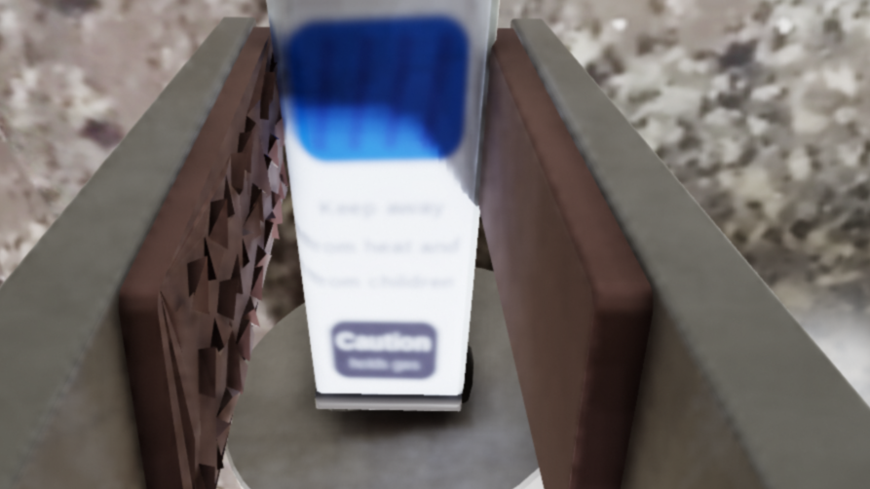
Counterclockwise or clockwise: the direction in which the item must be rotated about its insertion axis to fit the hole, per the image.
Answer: clockwise
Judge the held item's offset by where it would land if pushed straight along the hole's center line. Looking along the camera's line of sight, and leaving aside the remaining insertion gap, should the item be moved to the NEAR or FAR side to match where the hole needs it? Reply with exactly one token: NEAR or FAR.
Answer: FAR
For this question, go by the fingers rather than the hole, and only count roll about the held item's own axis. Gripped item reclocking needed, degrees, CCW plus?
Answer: +2°
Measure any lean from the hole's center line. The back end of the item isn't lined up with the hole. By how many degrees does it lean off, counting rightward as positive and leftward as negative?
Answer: +12°
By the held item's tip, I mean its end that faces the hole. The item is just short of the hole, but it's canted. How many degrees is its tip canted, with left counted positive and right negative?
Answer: +12°
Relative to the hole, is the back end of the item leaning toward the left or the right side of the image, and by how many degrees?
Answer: Toward the right side, 12 degrees
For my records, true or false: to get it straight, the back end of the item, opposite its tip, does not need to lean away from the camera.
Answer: False
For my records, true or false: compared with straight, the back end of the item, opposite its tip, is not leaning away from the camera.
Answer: True
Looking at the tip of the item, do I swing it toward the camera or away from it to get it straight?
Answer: Toward
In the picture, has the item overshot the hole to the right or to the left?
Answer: It has overshot to the left.
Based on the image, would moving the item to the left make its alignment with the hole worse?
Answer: Yes
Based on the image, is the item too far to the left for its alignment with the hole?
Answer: Yes
